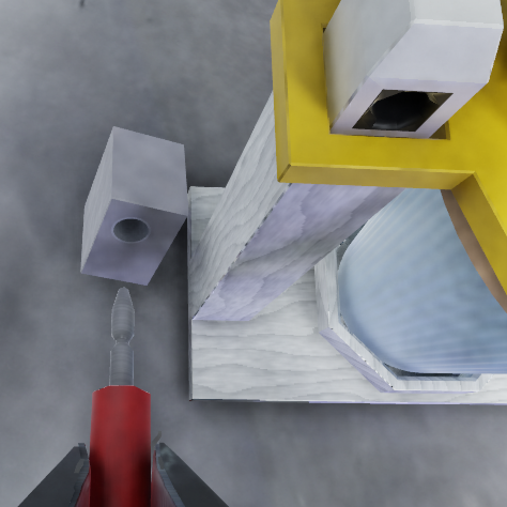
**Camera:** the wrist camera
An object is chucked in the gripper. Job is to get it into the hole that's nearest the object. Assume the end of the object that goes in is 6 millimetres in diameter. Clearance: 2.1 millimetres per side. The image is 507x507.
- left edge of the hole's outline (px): (113, 230)
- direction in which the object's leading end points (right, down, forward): [0.00, -0.85, 0.53]
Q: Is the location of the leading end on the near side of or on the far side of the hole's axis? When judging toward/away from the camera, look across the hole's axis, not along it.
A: far side
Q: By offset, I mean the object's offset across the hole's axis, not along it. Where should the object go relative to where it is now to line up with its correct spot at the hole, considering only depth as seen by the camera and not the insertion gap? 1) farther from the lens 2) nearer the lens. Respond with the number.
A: 2
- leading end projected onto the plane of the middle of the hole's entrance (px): (124, 236)
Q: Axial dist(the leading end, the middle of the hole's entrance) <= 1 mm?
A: no
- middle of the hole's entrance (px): (130, 230)
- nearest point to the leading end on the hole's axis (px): (130, 283)
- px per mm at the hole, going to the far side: 2.3
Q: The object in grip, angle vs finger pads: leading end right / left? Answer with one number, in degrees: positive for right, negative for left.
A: 0
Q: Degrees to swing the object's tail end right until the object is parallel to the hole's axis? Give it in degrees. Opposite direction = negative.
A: 1
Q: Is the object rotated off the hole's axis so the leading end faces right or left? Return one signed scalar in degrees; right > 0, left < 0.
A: 1
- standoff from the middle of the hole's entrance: 0.0188 m
